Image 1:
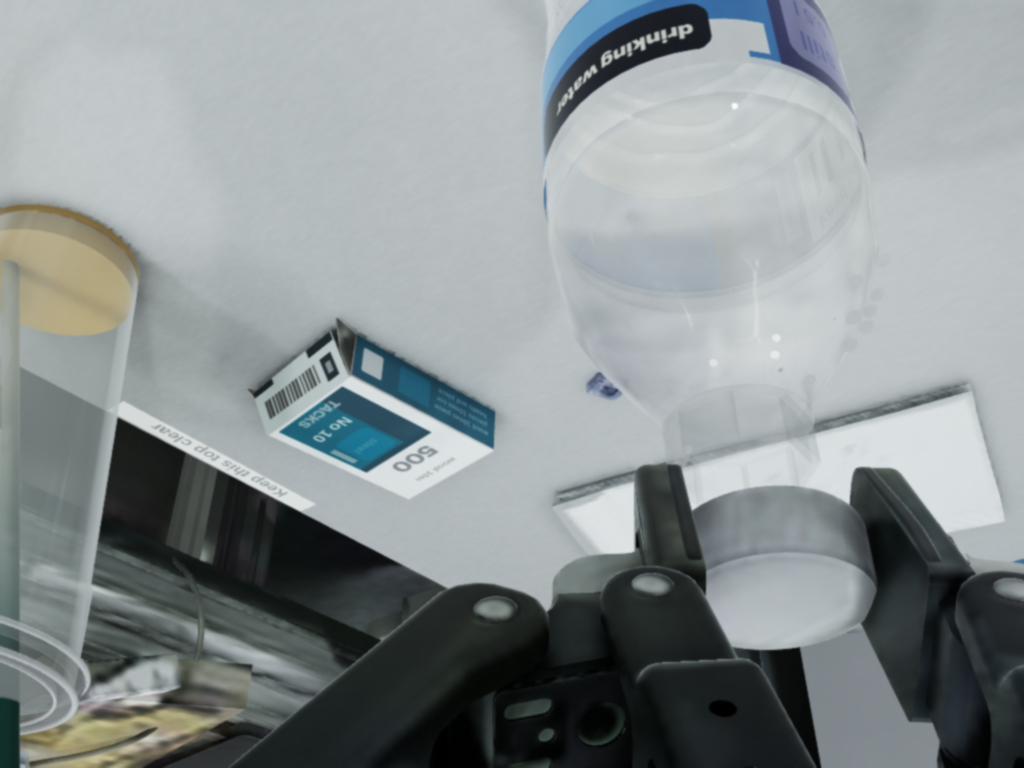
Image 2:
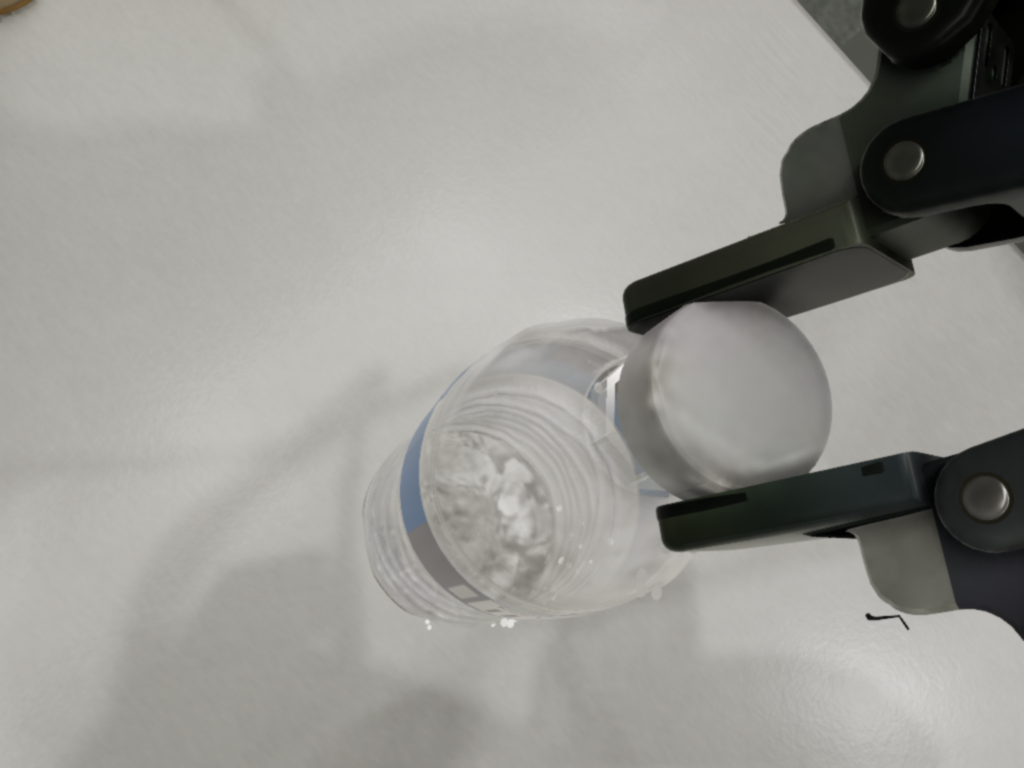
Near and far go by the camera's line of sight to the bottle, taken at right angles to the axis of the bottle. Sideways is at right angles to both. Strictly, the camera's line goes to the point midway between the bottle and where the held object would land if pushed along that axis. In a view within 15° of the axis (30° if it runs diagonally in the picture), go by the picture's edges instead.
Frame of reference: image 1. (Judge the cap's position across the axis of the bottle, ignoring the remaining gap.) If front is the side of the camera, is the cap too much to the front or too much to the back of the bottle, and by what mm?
Too much to the back, 0.6 mm.
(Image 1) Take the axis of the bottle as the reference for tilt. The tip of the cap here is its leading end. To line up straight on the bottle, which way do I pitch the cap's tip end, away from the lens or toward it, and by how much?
Toward the lens, 5°
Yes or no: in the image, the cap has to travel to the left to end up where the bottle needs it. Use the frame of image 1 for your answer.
Yes
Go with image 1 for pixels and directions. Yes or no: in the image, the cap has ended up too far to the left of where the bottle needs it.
No
